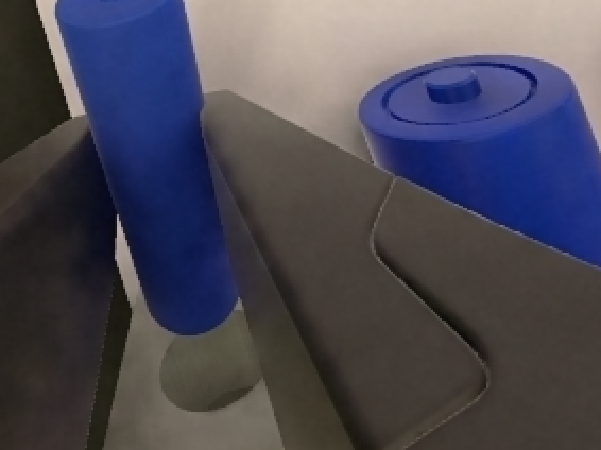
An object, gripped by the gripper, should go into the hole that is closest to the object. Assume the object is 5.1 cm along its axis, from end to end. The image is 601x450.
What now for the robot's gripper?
Tilt the object's back end 2.4° left and 23.2° to the far side, pivoting on its leading end. Then push it straight in.
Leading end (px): (192, 285)
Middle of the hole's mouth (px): (214, 355)
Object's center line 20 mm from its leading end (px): (166, 186)
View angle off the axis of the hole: 52.5°
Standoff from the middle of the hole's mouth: 10.6 mm
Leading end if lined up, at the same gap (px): (191, 286)
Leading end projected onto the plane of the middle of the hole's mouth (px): (215, 354)
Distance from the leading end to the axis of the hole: 0.2 mm
